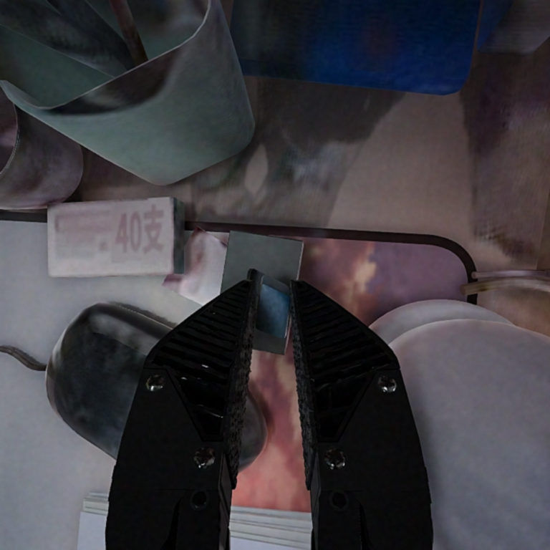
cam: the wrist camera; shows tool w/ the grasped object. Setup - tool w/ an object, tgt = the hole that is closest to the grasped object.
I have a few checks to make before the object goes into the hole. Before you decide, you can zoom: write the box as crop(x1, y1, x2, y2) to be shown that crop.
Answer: crop(210, 220, 350, 360)
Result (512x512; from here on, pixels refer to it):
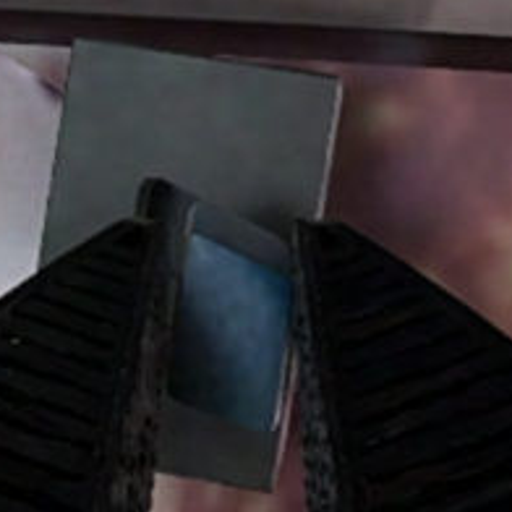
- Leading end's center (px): (233, 291)
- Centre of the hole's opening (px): (189, 284)
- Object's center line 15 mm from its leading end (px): (232, 335)
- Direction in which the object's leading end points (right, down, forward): [0.01, -0.23, 0.97]
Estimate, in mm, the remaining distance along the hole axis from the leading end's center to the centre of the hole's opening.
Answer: Unclear from nearly end-on: roughly 7 to 24 mm. A side view would help.
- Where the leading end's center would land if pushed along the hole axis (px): (245, 282)
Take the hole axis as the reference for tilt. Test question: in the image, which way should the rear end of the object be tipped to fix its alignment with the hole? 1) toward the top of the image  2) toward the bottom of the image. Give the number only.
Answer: 1
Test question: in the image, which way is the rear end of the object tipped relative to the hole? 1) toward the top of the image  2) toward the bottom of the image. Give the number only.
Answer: 2
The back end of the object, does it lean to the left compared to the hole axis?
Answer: No
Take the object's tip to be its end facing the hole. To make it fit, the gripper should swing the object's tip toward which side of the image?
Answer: Right
